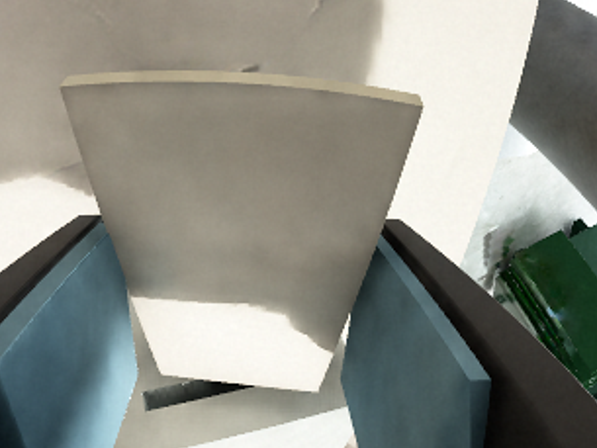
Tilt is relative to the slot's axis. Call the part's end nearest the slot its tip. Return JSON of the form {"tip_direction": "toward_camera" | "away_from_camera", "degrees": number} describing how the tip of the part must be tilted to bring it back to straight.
{"tip_direction": "toward_camera", "degrees": 5}
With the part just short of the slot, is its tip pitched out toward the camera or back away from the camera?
Back away from the camera
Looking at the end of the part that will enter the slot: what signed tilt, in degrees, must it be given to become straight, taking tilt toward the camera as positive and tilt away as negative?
5°
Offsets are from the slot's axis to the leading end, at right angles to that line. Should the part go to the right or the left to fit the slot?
It should go to the left.
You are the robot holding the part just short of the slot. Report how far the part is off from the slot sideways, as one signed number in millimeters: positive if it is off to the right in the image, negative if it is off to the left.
+3.7 mm
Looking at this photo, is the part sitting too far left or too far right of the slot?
It's sitting too far right.
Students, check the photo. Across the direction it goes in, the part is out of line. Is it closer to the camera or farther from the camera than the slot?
Closer
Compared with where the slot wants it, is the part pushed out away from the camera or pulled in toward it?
Pulled in
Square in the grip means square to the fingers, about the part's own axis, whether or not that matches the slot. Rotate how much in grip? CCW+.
+6°
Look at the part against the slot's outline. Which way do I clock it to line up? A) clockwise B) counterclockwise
B
